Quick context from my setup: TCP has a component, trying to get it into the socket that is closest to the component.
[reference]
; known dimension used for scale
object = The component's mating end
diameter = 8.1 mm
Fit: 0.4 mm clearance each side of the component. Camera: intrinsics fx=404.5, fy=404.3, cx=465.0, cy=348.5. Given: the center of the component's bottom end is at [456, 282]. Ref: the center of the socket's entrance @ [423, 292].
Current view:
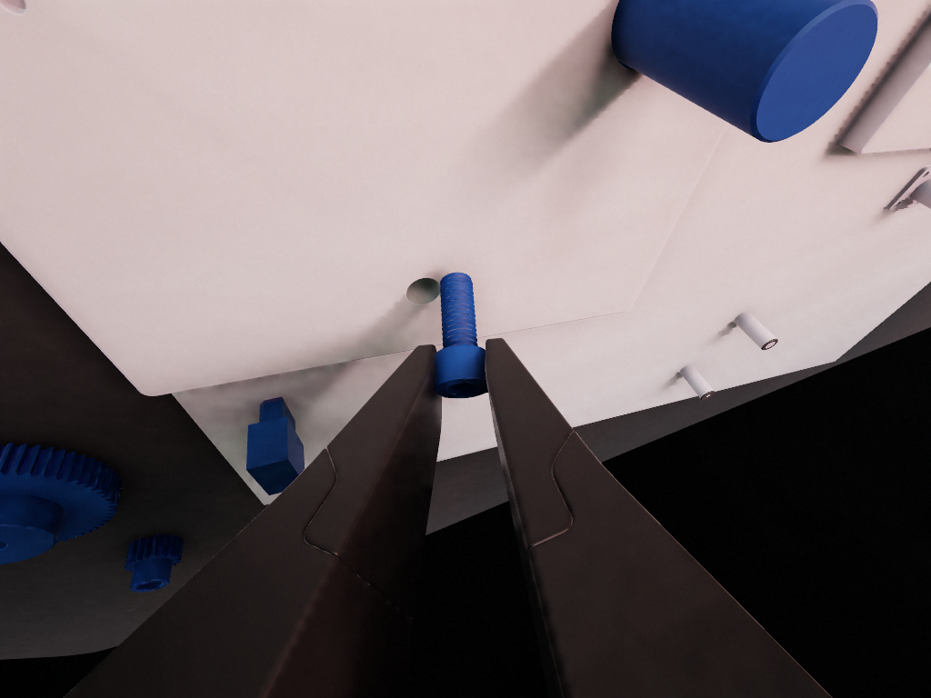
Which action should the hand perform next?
Swing the component's rear end 16° right and 11° closer to the camera, pivoting on its leading end. Move the component 8.7 mm left and 4.5 mm farther from the camera. Then guide it straight in.
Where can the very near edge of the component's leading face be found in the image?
[452, 272]
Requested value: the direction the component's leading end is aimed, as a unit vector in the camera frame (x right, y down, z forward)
[-0.06, -0.90, 0.43]
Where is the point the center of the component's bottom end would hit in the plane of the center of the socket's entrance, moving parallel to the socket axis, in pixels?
[449, 267]
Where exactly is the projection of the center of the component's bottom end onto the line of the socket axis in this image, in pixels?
[428, 306]
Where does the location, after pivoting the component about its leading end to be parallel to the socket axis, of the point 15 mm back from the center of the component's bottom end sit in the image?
[474, 324]
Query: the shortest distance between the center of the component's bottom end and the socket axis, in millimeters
9.8
